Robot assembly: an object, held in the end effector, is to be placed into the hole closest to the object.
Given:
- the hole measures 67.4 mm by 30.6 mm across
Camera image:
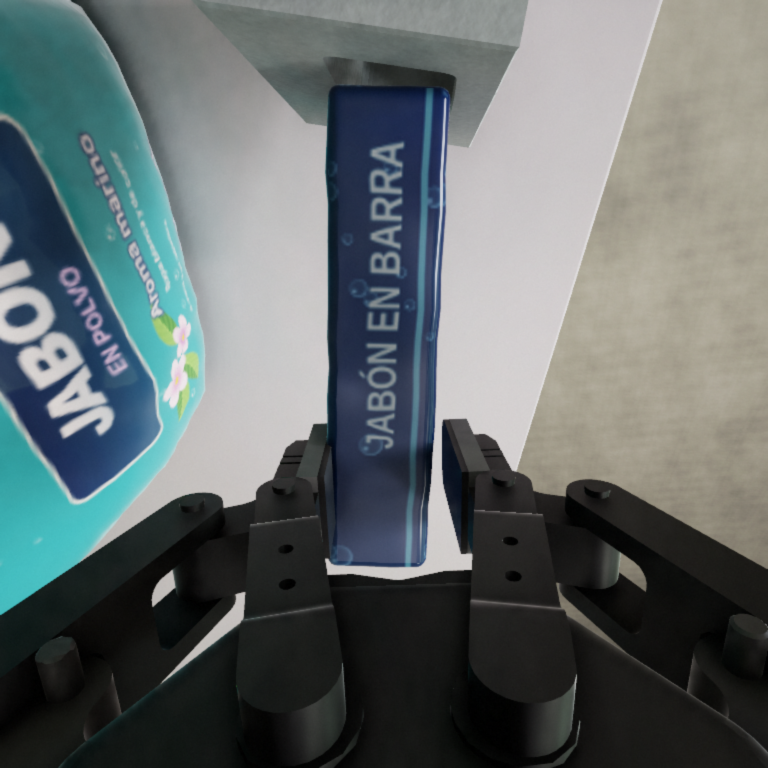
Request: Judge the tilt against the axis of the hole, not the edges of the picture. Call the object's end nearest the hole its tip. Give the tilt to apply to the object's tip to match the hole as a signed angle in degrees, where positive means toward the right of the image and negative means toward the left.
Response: +7°

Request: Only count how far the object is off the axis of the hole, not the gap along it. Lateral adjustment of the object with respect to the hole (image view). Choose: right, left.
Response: Right

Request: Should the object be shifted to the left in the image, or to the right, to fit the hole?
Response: It should be shifted to the right.

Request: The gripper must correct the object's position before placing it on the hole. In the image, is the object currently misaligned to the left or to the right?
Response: To the left
